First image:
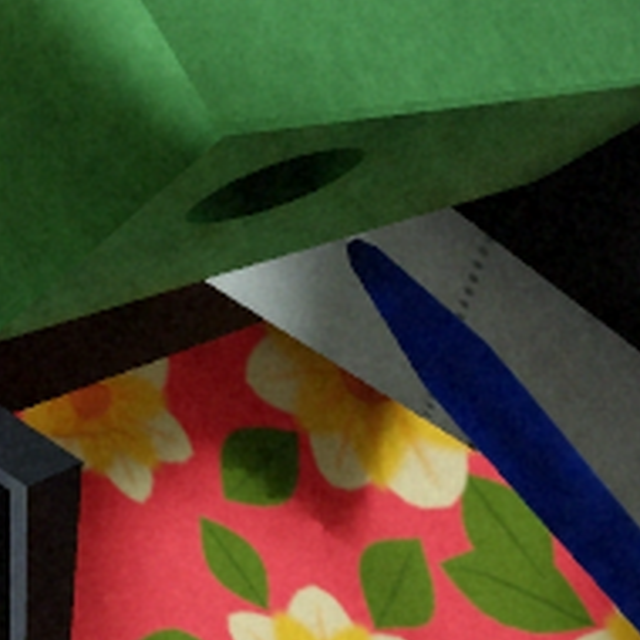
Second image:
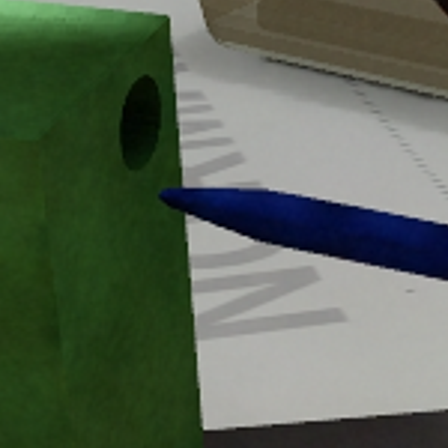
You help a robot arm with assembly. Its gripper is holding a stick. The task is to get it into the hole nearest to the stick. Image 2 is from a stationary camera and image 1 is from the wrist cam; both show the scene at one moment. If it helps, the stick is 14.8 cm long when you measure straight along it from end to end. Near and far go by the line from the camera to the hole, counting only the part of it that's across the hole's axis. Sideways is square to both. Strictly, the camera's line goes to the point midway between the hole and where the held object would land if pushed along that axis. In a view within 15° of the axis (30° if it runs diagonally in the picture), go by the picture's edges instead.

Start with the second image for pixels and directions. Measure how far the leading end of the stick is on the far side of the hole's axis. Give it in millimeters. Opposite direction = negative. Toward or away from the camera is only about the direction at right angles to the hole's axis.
-0.6
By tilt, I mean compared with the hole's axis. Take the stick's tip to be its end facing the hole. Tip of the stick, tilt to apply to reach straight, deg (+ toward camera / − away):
-10°
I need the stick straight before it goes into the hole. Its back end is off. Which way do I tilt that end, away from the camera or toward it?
Toward the camera.
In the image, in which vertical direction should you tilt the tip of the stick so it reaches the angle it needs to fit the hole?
Down
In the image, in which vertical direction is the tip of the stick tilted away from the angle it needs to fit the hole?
Up
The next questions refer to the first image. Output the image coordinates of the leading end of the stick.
(351, 241)
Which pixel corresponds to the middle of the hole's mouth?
(280, 186)
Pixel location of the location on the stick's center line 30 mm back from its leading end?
(584, 515)
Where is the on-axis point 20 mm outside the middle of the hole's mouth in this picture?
(434, 442)
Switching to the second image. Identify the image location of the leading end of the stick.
(160, 194)
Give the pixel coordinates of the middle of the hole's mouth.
(140, 123)
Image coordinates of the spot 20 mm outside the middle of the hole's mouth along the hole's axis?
(299, 143)
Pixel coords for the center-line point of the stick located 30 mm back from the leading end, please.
(411, 245)
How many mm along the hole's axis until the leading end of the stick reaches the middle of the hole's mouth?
4.0 mm
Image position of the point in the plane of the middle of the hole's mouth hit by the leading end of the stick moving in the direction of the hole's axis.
(129, 190)
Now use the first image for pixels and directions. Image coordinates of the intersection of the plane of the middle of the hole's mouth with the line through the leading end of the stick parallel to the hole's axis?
(323, 194)
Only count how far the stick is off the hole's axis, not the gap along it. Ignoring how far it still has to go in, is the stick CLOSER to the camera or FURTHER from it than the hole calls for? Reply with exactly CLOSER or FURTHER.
FURTHER
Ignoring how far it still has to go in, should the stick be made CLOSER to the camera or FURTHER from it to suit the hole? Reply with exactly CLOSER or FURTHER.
CLOSER
